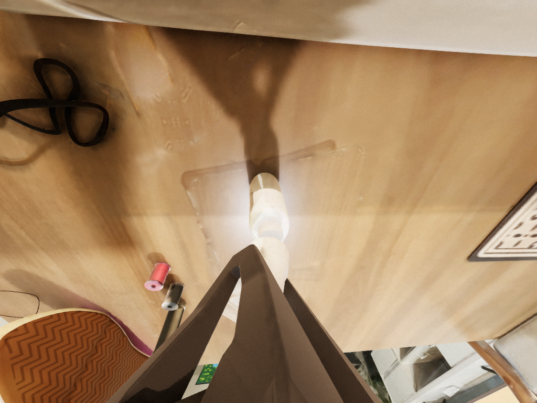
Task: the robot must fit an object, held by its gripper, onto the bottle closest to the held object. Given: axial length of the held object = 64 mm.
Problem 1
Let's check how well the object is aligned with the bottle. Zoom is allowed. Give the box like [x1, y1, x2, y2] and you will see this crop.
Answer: [220, 200, 320, 300]
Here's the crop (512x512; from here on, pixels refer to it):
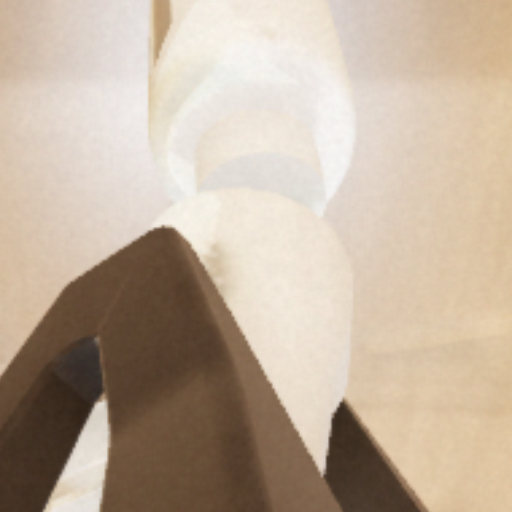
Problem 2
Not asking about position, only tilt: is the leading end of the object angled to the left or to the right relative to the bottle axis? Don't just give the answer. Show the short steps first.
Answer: Leading end at (245, 269)
10 mm back along its center line: (236, 338)
If it were straight, that would be at (253, 343)
The difference has a component of 16.5 px to the left
At about 9.68 px/mm, that's 16.5 / 9.68 = 1.7 mm
Its tail end leans asin(1.7 / 10) = 10° that way, so its leading end points to the right
Final answer: right
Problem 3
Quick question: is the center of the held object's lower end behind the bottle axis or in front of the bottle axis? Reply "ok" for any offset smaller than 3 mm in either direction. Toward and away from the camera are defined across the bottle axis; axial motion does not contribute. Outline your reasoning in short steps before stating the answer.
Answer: Leading end at (245, 269), bottle at (261, 202)
Gap along the axis ≈ 8.7 mm
Pushed straight on, it lands at (240, 214)
Its miss has a component of 9.2 px away from the viewer
Scale that way ≈ 6.05 px/mm
Offset = 9.2 / 6.05 = 1.5 mm
Final answer: ok
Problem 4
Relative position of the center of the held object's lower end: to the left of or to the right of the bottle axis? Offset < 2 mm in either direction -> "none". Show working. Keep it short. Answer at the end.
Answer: Leading end at (245, 269), bottle at (261, 202)
Gap along the axis ≈ 8.7 mm
Pushed straight on, it lands at (240, 214)
Its miss has a component of 22.9 px to the left
Scale that way ≈ 8.38 px/mm
Offset = 22.9 / 8.38 = 2.7 mm
Final answer: left
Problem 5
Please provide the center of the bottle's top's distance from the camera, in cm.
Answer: 11.7 cm
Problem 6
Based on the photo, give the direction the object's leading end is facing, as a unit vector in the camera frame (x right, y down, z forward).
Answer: [0.10, -0.48, 0.87]
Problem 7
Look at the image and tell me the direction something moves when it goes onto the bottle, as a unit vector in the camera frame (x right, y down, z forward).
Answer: [-0.08, -0.54, 0.84]
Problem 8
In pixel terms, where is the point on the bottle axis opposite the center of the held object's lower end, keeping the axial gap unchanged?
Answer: (269, 257)
